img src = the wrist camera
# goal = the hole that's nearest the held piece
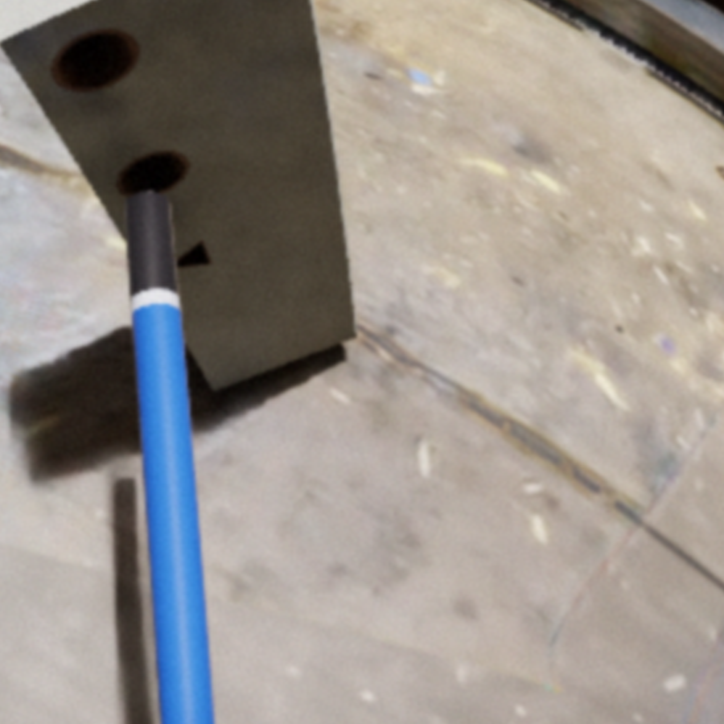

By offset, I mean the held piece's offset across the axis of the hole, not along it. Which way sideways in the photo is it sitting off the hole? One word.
left
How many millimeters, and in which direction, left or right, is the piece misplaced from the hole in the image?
3 mm, left
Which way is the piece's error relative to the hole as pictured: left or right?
Left
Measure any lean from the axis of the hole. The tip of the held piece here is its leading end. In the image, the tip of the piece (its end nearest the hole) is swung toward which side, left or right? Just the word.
right
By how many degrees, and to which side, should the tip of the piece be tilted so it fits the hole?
14° to the left
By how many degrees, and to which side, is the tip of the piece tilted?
14° to the right
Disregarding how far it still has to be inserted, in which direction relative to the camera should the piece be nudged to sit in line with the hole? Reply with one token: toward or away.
away
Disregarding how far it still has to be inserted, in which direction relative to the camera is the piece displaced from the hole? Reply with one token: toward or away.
toward
